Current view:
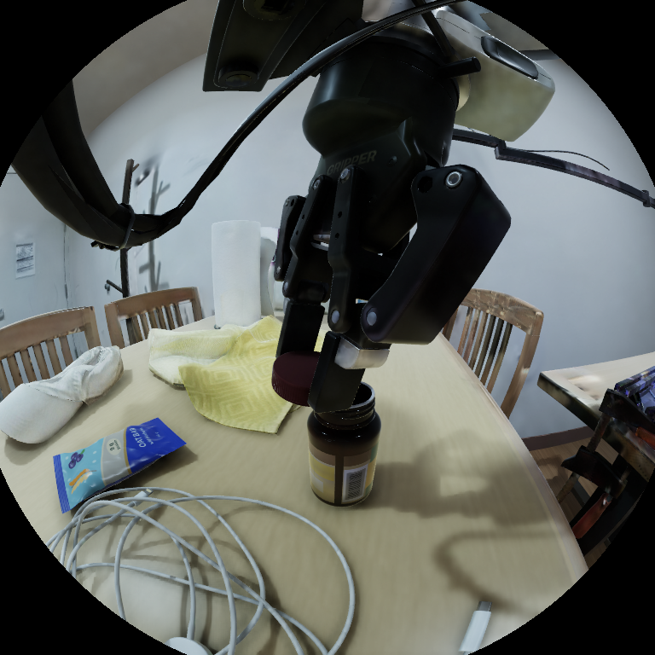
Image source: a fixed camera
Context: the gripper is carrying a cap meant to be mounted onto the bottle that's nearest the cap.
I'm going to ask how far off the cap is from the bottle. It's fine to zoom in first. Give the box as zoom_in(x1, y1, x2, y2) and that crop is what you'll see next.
zoom_in(170, 270, 420, 520)
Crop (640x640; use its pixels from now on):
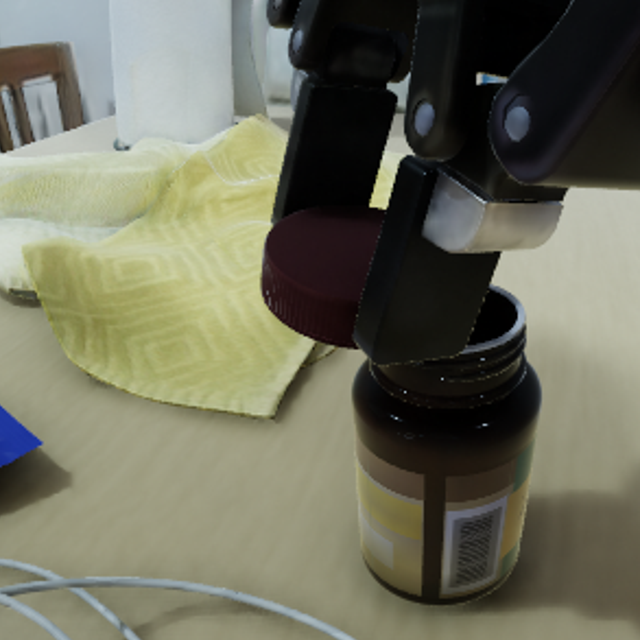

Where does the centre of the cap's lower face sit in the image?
(357, 290)

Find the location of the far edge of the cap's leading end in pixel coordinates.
(364, 244)

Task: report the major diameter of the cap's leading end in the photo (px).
194

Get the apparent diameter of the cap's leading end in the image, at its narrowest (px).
106

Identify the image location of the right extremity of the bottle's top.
(525, 308)

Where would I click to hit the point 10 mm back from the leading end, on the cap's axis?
(362, 249)

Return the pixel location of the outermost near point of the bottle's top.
(455, 351)

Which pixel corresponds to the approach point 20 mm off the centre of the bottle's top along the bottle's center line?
(451, 230)

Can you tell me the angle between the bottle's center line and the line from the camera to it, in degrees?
61

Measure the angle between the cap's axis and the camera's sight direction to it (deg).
57

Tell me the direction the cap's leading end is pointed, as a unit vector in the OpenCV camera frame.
[-0.13, 0.93, 0.33]

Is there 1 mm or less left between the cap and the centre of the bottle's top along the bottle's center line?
No

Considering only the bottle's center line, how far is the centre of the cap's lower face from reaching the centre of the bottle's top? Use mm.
9.5 mm

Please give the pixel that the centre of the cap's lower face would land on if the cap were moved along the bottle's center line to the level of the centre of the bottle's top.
(359, 328)

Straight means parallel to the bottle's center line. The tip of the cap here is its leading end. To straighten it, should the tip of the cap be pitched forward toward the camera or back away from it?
The tip should be pitched forward toward the camera.

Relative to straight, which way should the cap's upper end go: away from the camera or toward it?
Its upper end should go away from the camera.

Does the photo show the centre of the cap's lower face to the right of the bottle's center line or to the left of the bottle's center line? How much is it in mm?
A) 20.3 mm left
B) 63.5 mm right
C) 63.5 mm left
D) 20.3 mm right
A

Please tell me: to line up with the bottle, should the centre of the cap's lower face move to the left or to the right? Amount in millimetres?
20.3 mm right

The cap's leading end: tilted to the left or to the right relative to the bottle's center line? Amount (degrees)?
8 degrees left

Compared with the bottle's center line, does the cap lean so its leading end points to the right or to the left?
Left

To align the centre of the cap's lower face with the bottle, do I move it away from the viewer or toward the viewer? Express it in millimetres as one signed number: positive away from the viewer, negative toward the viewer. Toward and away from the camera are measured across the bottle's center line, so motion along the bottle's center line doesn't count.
8.3

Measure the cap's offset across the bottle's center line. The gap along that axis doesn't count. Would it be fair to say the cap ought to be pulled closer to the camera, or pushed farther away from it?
pushed

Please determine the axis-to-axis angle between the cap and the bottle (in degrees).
10
